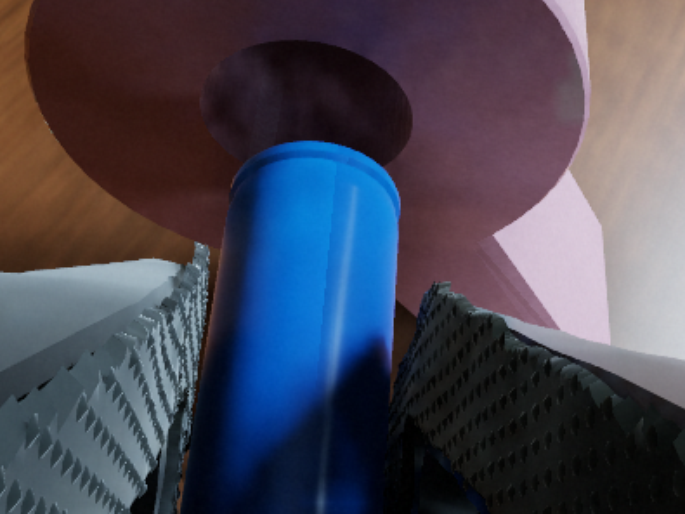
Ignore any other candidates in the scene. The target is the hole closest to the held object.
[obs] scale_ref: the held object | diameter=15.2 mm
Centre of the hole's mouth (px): (306, 116)
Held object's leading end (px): (315, 199)
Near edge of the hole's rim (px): (315, 41)
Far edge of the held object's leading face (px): (307, 252)
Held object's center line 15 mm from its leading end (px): (300, 340)
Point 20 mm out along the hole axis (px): (279, 299)
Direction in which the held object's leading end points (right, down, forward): [0.04, -0.74, 0.68]
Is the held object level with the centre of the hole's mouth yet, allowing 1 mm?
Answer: No
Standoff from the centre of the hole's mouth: 9 mm
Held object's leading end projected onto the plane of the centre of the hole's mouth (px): (325, 124)
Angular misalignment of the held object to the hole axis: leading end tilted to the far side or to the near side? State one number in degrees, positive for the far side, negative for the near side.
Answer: 5
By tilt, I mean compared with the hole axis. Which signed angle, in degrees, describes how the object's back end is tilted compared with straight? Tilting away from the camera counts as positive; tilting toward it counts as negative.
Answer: -5°
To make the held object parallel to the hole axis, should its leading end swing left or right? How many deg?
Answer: Right, 1 degree
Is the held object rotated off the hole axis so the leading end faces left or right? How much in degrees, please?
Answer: Left, 1 degree
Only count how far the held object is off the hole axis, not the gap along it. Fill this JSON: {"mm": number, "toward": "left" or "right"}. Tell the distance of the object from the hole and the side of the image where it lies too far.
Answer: {"mm": 2, "toward": "right"}
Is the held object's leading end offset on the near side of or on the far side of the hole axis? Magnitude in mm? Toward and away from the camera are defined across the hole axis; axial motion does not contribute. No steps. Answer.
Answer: Far side, 1 mm
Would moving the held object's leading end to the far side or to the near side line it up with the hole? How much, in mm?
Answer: Near side, 1 mm
